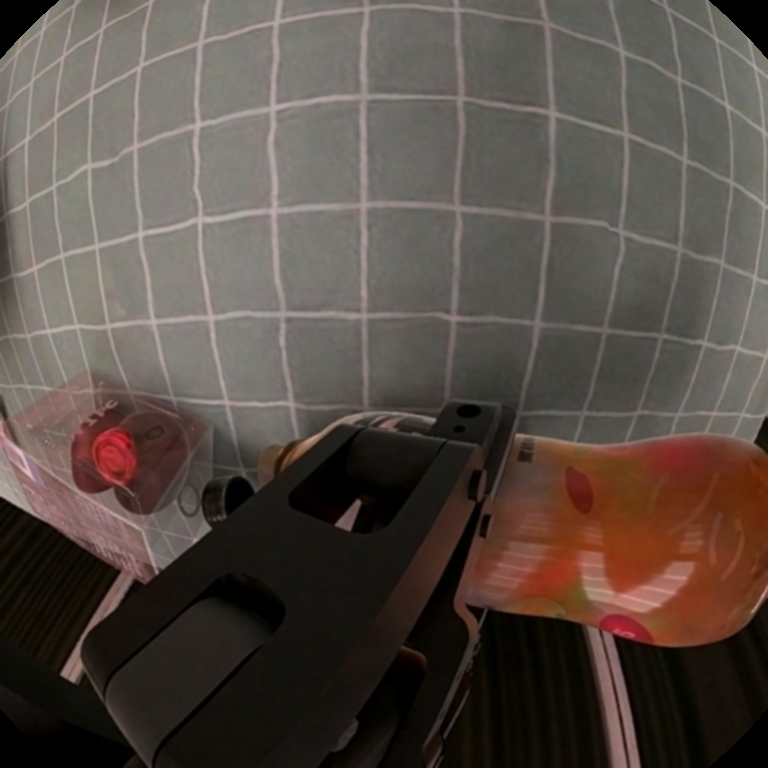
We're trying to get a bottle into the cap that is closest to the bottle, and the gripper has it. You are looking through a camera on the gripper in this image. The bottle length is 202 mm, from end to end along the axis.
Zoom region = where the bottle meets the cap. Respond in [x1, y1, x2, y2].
[130, 390, 310, 570]
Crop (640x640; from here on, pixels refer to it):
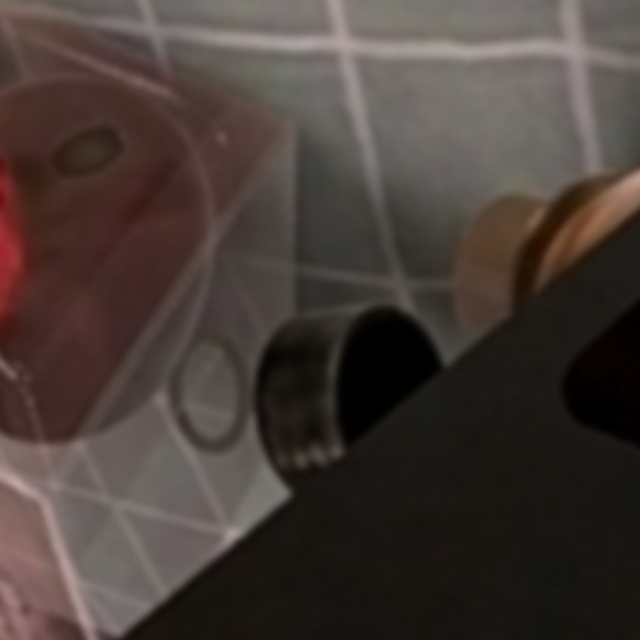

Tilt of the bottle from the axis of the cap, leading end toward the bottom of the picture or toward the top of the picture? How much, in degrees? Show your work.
Leading end at [512, 270]
10 mm back along its center line: [566, 287]
If it were straight, that would be at [576, 261]
The difference has a component of 25.0 px toward the bottom of the picture
At about 7.69 px/mm, that's 25.0 / 7.69 = 3.3 mm
Its tail end leans asin(3.3 / 10) = 19° that way, so its leading end points toward the top of the picture
So: 19° up

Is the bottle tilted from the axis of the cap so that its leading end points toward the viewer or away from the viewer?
away

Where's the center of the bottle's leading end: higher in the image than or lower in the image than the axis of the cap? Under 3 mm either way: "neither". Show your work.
Leading end at [512, 270], cap at [397, 405]
Gap along the axis ≈ 32.2 mm
Pushed straight in, it lands at [331, 296]
Its miss has a component of 115.1 px toward the top of the picture
Scale that way ≈ 6.67 px/mm
Offset = 115.1 / 6.67 = 17.3 mm
So: higher

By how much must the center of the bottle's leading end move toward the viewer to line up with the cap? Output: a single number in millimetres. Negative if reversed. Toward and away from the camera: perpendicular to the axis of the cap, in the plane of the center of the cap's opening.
-12.5

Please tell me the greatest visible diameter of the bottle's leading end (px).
162

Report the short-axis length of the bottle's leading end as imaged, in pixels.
113

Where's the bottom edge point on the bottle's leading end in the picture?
[506, 349]

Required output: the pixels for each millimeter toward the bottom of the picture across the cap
6.5

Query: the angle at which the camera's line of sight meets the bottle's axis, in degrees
46

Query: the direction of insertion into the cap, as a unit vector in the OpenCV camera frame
[-0.96, 0.22, 0.18]
